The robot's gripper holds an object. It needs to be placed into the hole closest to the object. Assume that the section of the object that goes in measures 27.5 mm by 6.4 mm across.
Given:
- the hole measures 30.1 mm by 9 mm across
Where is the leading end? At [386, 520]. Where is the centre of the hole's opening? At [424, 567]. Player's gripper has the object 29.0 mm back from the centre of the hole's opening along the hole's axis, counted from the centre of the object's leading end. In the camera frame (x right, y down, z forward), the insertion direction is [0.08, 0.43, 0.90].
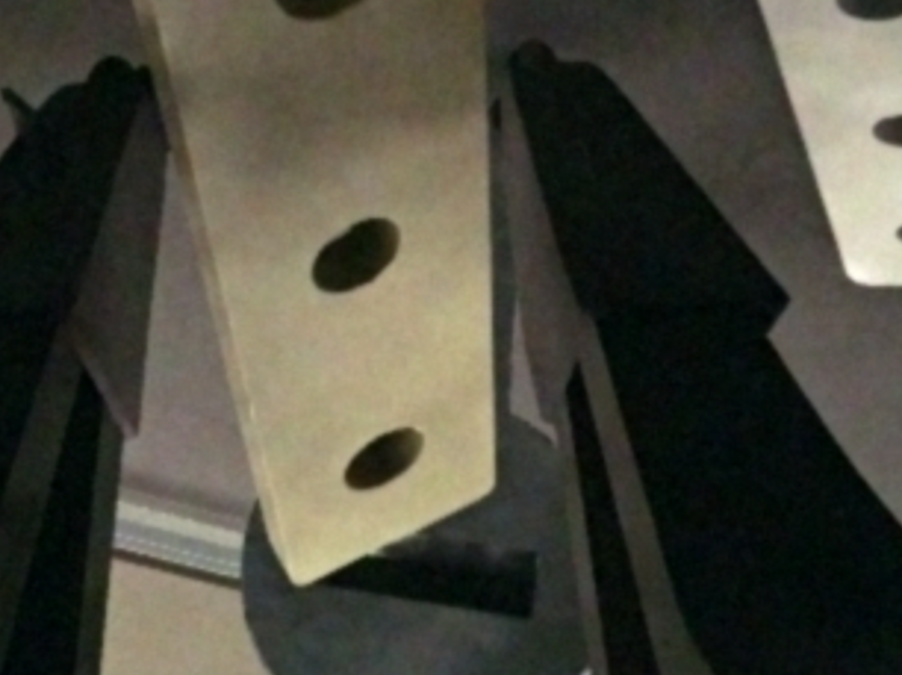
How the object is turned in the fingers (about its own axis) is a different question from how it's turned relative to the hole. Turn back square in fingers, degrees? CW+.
+26°

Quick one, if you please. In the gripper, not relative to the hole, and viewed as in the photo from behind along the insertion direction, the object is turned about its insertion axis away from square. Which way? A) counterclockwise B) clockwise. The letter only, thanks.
A

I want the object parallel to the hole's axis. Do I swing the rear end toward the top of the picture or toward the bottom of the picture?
down

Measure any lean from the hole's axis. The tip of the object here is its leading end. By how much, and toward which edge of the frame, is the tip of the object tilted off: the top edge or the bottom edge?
15° toward the bottom edge

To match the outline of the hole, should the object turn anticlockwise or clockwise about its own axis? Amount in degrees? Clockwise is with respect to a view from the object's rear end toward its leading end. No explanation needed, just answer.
39° clockwise

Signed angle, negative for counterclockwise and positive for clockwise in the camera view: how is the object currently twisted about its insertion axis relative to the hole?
-39°

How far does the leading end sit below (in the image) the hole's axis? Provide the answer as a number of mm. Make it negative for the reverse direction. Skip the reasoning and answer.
1

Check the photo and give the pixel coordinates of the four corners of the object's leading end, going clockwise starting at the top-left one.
[275, 548], [468, 451], [495, 491], [299, 592]

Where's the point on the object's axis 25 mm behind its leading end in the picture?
[372, 406]

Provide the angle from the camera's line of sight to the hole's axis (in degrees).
13

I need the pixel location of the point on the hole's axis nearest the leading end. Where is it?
[416, 513]

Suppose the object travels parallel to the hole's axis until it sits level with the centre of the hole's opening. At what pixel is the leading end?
[398, 573]

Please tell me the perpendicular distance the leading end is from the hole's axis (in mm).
4
